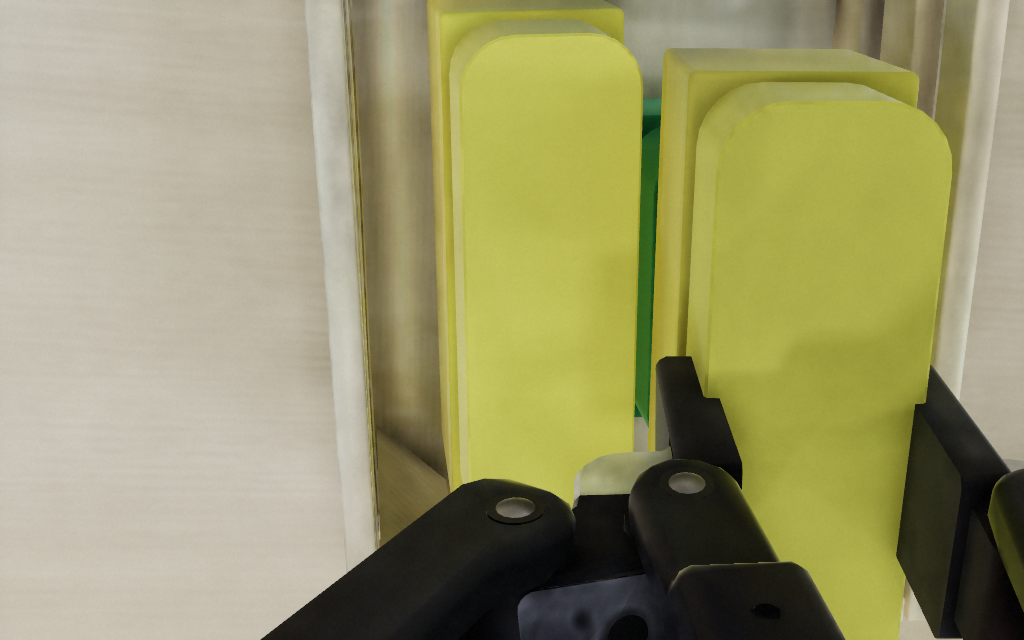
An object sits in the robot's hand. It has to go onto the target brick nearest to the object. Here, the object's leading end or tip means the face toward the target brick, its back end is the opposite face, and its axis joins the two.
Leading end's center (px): [740, 321]
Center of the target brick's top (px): [727, 306]
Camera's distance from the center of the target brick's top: 22.1 cm
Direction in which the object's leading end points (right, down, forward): [0.03, -0.30, 0.95]
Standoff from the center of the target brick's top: 7.7 mm
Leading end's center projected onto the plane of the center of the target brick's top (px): [728, 307]

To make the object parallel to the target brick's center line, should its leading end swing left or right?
Left

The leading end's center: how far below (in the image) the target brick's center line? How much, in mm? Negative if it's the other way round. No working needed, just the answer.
0.2

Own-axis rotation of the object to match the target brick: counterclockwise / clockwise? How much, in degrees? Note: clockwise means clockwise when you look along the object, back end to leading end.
1° counterclockwise

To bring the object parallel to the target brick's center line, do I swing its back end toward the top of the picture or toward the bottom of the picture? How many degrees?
2° down

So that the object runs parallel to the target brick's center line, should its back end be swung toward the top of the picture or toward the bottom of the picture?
Down
